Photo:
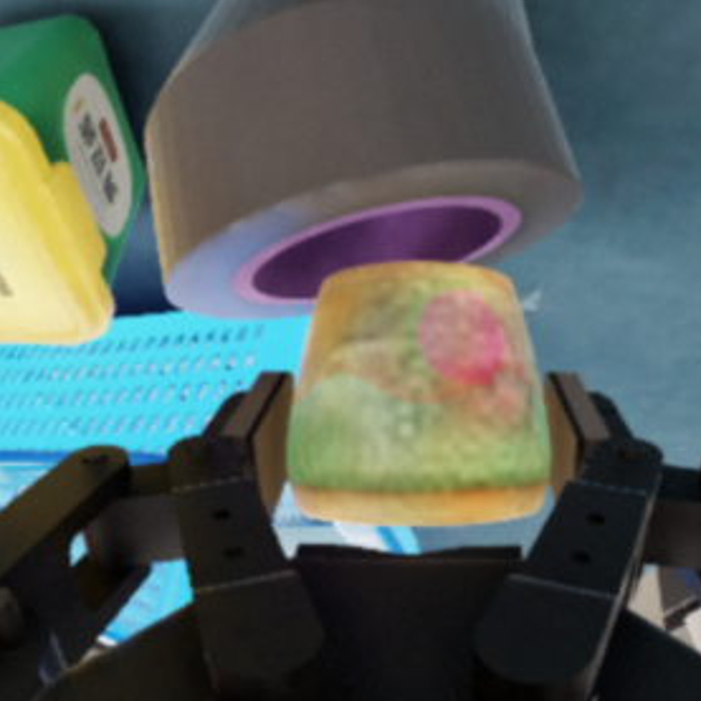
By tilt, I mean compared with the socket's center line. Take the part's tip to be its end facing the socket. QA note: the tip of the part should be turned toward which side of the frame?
Left
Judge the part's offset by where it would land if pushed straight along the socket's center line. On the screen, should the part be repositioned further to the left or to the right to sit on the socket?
It should be repositioned further to the left.
